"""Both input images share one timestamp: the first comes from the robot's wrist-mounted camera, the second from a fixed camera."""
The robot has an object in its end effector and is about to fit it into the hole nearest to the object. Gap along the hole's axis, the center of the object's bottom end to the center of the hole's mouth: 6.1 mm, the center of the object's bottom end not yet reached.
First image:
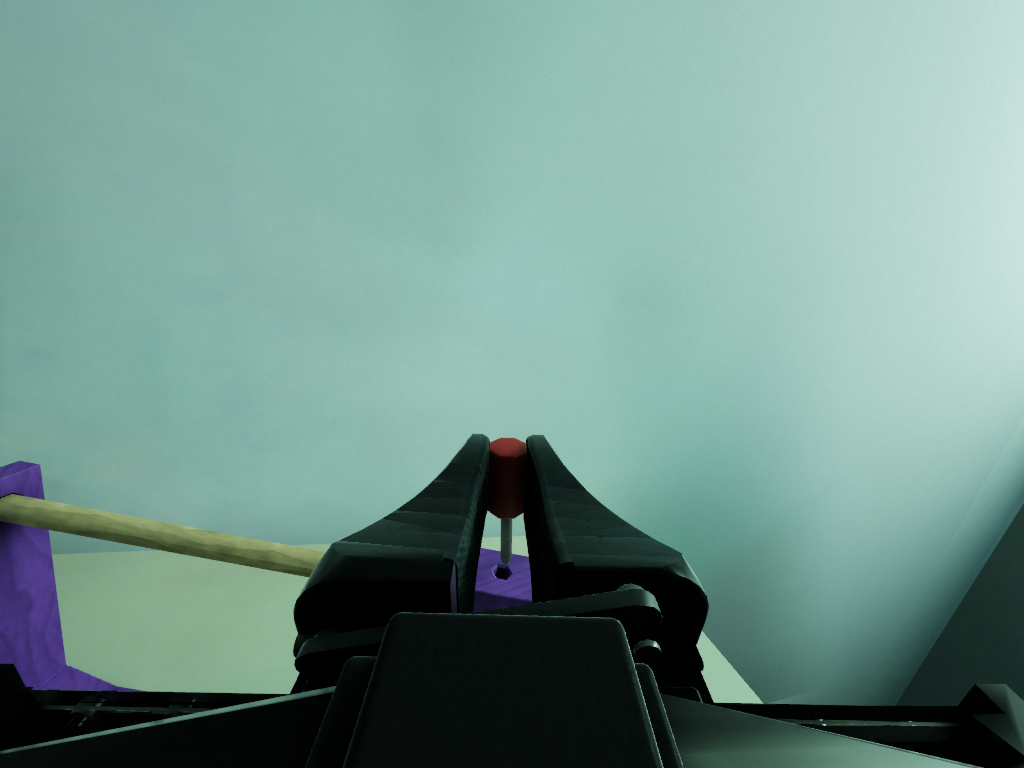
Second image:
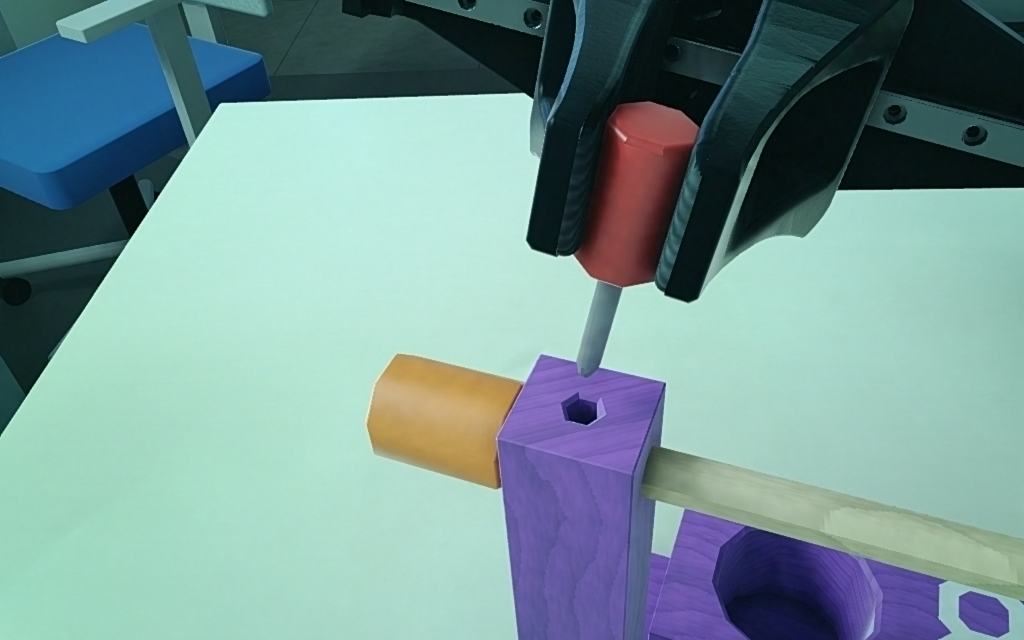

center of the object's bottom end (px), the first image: (505, 563)
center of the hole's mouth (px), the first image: (501, 571)
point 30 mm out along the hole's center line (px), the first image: (518, 502)
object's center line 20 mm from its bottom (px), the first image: (506, 517)
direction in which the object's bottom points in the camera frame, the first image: [-0.02, 0.95, 0.32]
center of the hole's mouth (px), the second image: (583, 409)
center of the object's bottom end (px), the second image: (585, 374)
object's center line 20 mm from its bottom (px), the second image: (610, 283)
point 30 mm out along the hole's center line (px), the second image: (582, 272)
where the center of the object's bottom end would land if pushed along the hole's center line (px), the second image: (585, 398)
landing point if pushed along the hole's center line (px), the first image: (502, 576)
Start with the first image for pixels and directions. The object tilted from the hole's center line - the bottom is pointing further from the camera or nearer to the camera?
further
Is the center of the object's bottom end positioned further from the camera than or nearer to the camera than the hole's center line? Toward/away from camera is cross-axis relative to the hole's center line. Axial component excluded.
nearer
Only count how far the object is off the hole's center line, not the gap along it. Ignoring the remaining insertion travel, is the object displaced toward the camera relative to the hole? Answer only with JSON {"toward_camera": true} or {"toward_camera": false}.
{"toward_camera": true}
